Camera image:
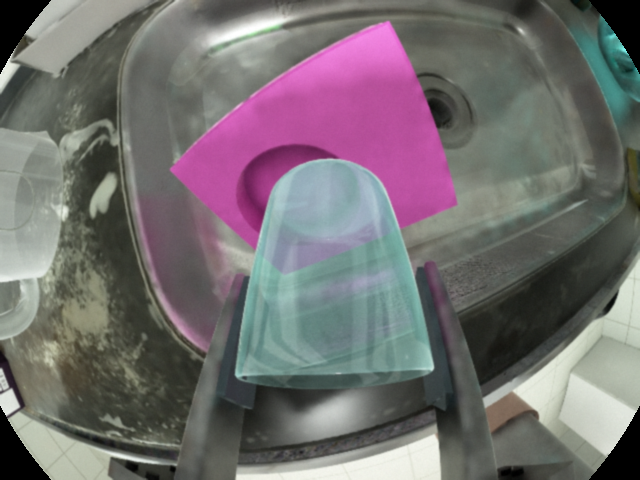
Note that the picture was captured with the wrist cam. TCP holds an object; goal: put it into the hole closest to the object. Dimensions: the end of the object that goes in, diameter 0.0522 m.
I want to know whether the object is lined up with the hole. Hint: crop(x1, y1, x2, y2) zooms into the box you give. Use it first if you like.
crop(100, 40, 460, 400)
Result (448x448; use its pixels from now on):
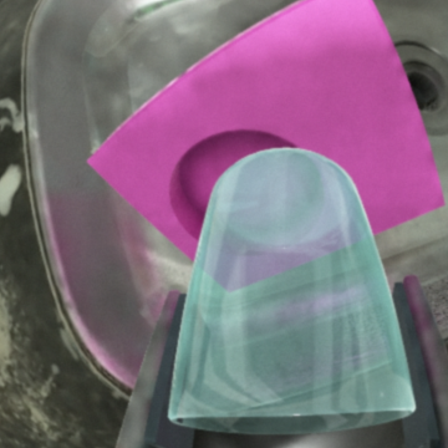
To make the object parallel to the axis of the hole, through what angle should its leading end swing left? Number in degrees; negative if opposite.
-1
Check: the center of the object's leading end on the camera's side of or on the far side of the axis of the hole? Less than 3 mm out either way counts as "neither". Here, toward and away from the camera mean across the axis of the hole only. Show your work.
Leading end at (284, 205), hole at (245, 202)
Gap along the axis ≈ 6.2 mm
Pushed straight in, it lands at (283, 195)
Its miss has a component of 8.3 px towards the camera
Scale that way ≈ 2.2 px/mm
Offset = 8.3 / 2.2 = 3.8 mm
Final answer: camera's side
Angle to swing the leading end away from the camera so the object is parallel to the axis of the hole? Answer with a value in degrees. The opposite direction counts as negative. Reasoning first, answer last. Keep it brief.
If it were straight, the object would be seen about 37° from end-on
It's seen about 45° from end-on
Its tail end leans 45 - 37 = 8° away from the camera, so its leading end points towards the camera
Final answer: 8
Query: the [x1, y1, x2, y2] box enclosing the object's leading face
[212, 145, 355, 248]
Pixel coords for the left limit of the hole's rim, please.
(170, 201)
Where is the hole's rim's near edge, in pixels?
(245, 129)
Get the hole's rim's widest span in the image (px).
155 px
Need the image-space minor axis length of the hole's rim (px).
125 px
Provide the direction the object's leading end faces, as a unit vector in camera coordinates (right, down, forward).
[-0.01, -0.79, 0.61]
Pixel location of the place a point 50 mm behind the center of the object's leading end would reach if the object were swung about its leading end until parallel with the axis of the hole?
(289, 334)
